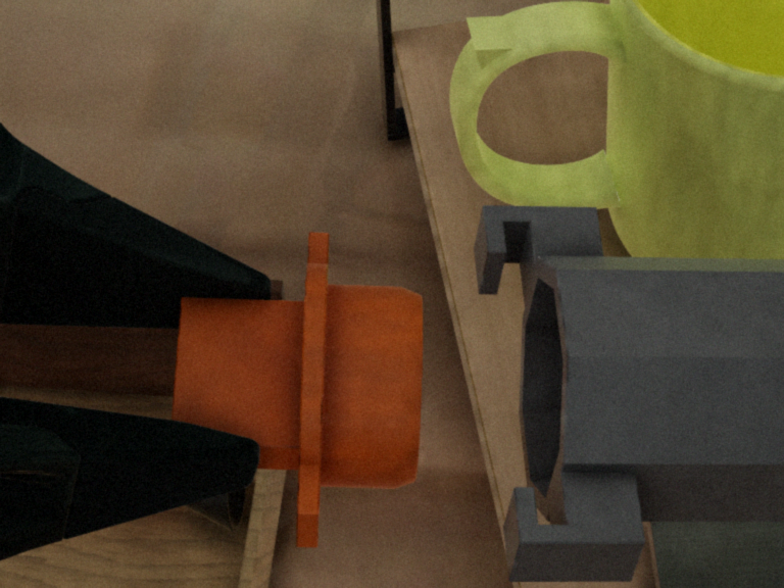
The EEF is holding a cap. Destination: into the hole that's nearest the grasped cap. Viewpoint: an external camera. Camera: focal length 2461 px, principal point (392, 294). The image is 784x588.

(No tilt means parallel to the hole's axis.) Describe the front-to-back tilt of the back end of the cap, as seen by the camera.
Leaning away from the camera

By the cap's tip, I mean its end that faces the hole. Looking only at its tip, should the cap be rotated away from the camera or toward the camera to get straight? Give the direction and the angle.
Away from the camera, 6°

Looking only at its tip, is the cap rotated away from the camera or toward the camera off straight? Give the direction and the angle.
Toward the camera, 6°
